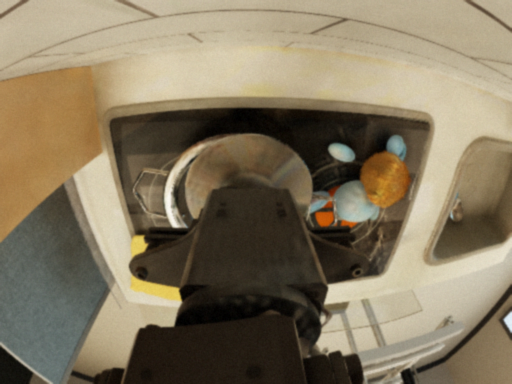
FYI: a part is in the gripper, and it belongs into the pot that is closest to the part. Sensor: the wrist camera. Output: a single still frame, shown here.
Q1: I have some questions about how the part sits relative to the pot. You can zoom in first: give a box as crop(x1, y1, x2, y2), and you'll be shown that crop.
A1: crop(80, 10, 390, 320)
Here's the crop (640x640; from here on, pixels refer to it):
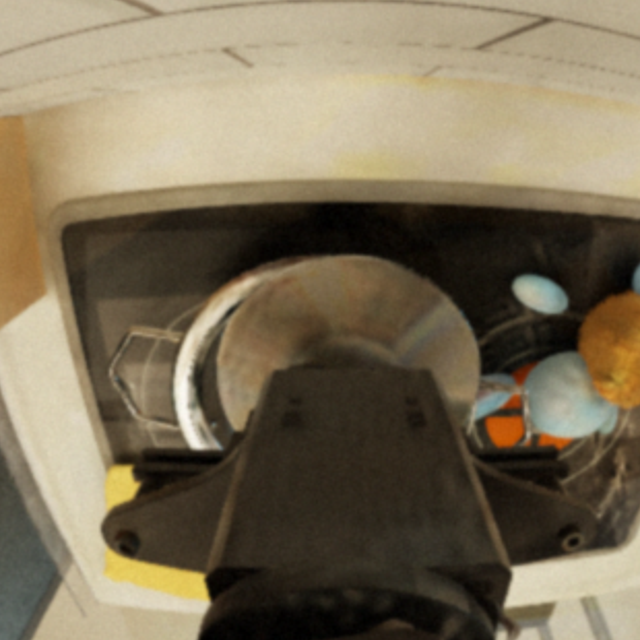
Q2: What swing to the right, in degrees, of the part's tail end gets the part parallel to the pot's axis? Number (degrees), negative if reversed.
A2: 0
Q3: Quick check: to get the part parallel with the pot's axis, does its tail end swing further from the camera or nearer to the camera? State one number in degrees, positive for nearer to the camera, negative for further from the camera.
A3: 1
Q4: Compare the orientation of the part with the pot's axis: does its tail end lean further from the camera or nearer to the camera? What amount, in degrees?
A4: further, 1°
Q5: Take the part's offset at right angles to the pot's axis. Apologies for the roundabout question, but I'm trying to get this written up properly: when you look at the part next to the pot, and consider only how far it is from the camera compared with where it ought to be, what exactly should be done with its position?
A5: Move it farther from the camera
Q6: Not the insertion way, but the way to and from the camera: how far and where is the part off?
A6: 12 mm too close to the camera
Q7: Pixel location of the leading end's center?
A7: (347,385)
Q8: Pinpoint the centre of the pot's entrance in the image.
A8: (322,410)
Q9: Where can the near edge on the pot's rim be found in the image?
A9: (324,279)
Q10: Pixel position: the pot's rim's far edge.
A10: (321,508)
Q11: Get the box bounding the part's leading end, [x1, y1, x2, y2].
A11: [215, 255, 480, 485]
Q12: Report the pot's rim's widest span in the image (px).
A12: 266 px
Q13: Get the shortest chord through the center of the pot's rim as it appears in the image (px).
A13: 225 px
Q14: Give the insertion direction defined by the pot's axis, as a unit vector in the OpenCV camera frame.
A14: [-0.03, -0.48, 0.87]
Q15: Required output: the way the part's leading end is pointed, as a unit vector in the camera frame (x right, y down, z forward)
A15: [-0.03, -0.49, 0.87]
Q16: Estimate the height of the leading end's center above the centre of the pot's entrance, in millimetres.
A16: 3 mm
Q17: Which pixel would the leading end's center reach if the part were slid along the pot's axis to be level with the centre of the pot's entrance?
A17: (347,379)
